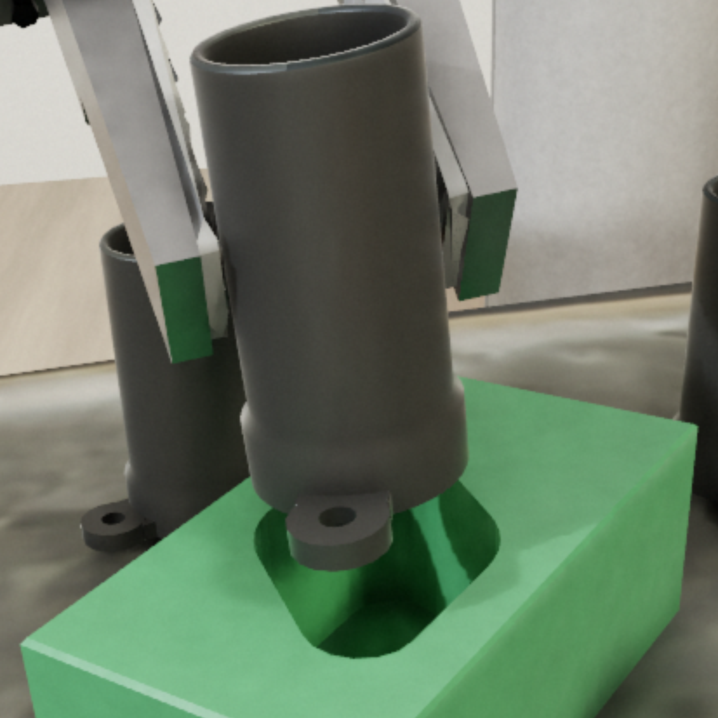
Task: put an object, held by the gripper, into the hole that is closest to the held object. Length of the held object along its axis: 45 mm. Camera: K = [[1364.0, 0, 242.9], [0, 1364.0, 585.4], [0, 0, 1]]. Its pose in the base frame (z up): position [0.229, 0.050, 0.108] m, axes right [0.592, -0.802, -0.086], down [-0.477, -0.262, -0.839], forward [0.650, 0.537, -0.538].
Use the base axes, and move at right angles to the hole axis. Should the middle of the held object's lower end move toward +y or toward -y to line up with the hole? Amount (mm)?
0.9 mm -y

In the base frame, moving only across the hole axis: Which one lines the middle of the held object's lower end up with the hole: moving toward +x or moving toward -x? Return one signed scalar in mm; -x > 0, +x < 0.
-1.3

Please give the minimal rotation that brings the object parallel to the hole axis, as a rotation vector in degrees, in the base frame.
[3, 4, 0]

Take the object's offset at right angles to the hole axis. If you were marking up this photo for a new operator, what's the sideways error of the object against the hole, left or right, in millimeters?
Left, 1.5 mm

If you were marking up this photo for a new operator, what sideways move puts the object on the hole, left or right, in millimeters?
Right, 1.5 mm

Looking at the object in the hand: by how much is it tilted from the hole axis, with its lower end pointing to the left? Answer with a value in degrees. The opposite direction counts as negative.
-4

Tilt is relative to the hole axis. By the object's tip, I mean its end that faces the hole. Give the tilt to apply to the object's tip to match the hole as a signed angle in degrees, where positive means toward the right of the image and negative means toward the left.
-4°

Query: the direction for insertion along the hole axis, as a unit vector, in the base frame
[0.00, 0.00, -1.00]

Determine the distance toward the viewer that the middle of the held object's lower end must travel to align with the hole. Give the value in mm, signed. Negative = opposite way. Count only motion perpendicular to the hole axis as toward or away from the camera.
-0.6

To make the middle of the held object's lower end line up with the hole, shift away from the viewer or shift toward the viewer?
away

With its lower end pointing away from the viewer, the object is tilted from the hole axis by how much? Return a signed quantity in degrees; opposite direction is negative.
2

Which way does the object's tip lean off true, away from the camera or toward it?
Away

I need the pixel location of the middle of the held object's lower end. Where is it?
(358, 462)

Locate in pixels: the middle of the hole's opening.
(375, 535)

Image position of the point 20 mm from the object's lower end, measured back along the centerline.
(336, 290)

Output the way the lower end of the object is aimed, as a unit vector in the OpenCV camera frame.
[0.16, 0.82, 0.55]

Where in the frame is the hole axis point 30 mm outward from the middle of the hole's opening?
(365, 281)

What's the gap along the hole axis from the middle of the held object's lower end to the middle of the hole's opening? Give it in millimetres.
9.7 mm

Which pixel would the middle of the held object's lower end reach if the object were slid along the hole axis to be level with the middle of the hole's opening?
(362, 538)

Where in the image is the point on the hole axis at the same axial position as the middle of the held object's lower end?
(372, 459)

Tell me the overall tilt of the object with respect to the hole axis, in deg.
4
